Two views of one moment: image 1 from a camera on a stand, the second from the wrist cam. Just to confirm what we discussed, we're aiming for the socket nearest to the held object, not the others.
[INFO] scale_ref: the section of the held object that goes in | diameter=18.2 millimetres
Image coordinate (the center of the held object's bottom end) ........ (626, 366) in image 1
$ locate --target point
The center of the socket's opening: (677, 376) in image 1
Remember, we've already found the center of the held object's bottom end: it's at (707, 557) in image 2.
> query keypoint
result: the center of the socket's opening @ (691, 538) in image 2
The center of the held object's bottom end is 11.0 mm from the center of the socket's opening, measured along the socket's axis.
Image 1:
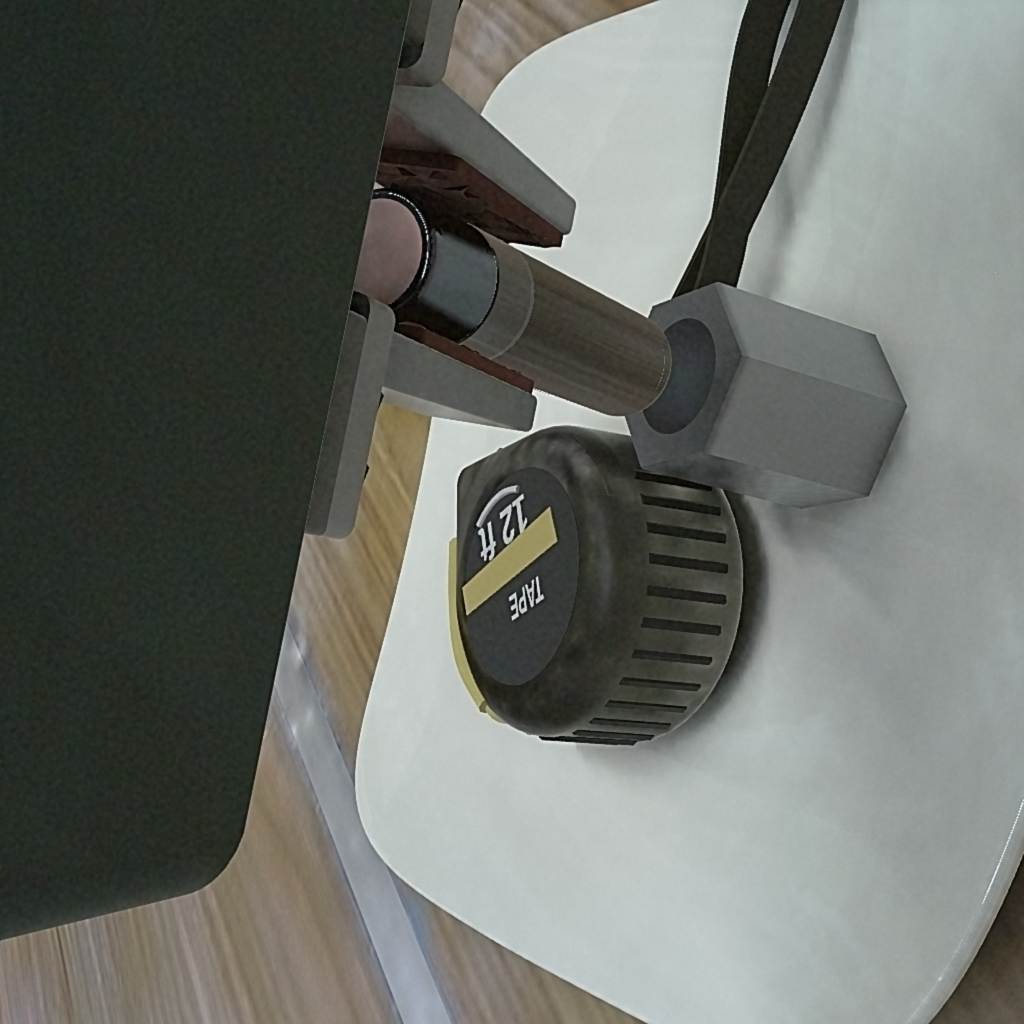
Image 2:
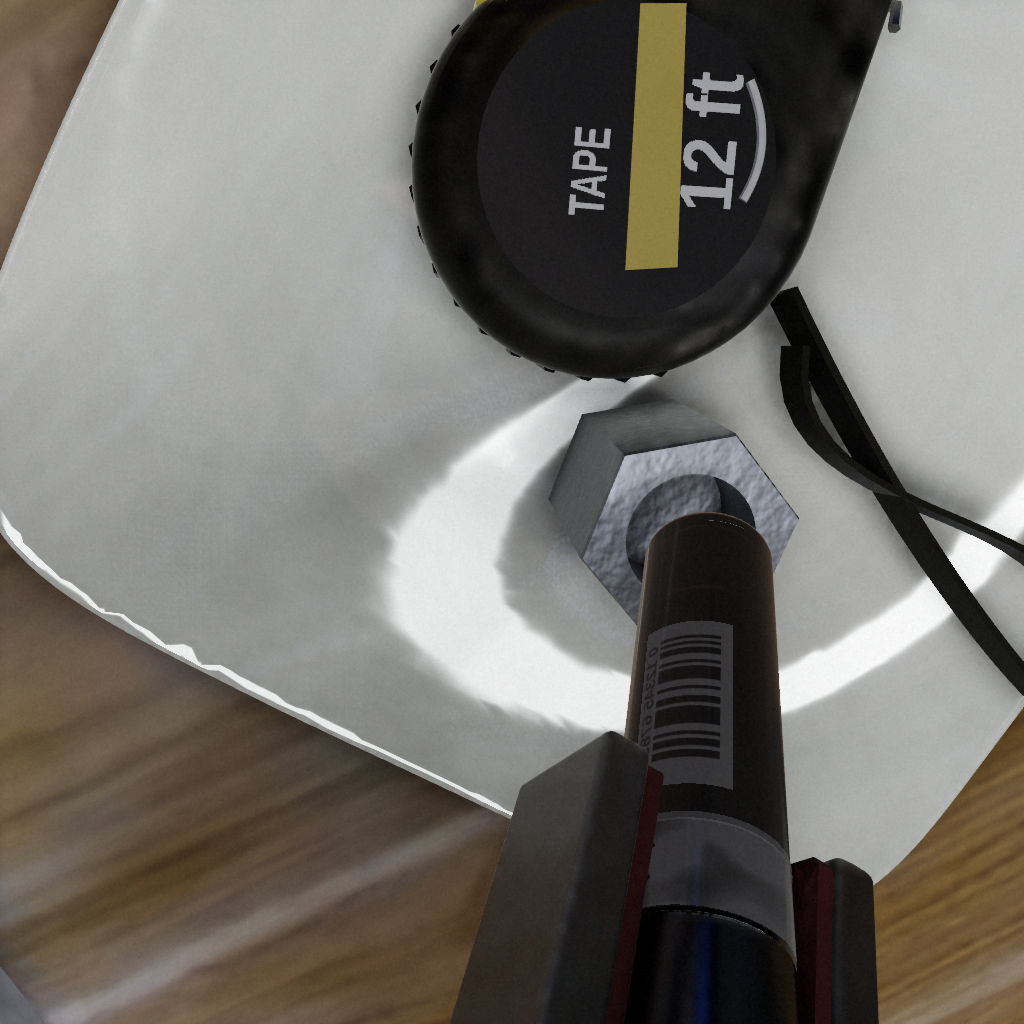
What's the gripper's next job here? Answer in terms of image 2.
Swing the held object's tail end 15 deg to the right and 23 deg toward the top of the picture, pivoting on its leading end. Then slide it straight in.
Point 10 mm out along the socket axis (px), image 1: (631, 362)
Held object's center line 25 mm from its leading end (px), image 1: (558, 336)
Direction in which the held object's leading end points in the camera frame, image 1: [0.49, 0.12, 0.86]
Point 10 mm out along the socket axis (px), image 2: (710, 558)
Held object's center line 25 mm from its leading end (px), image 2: (704, 686)
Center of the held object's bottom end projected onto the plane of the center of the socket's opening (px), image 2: (687, 536)
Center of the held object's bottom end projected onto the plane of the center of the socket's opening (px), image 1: (676, 380)
